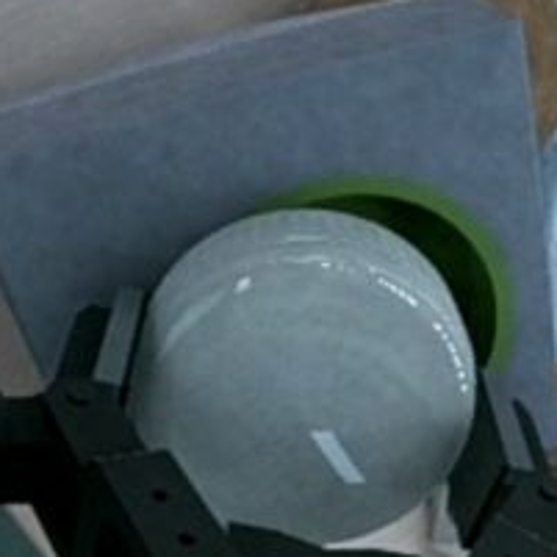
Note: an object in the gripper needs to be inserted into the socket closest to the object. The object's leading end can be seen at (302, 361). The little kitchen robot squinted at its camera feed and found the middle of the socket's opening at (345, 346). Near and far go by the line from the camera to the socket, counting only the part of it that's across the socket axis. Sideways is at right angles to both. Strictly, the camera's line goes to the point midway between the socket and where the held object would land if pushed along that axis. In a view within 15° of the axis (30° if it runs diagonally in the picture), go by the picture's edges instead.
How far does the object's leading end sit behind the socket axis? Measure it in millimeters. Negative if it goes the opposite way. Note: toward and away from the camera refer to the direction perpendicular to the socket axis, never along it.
-7.9
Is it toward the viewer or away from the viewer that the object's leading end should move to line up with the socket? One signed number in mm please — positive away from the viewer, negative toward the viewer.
7.9
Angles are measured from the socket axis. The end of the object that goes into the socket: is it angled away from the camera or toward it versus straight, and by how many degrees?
Away from the camera, 6.2°
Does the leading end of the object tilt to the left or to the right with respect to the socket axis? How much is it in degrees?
Right, 8.3°
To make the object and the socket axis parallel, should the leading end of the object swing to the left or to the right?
Left
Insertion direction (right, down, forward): [-0.21, -0.48, 0.85]
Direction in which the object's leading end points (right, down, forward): [-0.03, -0.45, 0.89]
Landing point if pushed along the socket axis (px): (292, 338)
